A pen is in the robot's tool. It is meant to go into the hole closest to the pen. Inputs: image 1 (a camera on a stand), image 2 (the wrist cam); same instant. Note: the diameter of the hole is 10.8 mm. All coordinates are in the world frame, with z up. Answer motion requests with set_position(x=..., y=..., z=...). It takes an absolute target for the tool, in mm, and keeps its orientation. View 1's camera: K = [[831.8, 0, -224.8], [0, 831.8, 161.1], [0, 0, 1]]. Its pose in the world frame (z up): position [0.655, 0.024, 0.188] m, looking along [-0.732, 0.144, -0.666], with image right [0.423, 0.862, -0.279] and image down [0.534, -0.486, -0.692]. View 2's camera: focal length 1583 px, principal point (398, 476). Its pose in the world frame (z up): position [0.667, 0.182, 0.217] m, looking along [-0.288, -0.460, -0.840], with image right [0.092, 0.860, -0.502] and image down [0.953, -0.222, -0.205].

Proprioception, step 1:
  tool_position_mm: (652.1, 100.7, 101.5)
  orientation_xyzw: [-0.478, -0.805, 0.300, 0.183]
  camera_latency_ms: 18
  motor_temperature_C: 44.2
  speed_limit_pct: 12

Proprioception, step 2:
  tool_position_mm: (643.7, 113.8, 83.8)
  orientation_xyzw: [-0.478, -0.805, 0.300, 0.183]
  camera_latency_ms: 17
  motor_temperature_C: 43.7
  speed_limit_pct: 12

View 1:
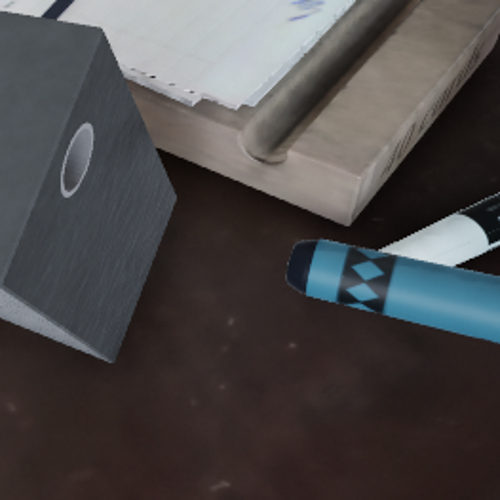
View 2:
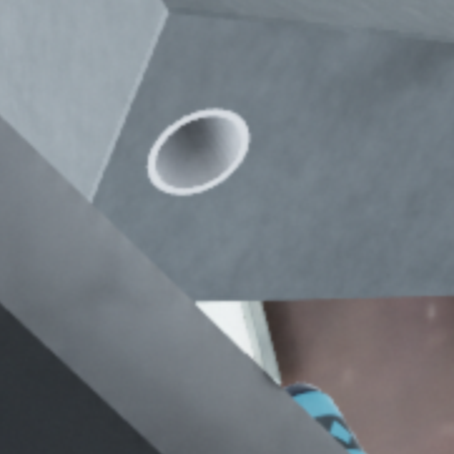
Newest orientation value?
[-0.478, -0.805, 0.300, 0.183]
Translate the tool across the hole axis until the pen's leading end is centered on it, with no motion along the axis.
set_position(x=640.8, y=119.6, z=85.4)
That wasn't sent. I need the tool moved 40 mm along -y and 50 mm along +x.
set_position(x=693.7, y=73.8, z=83.8)
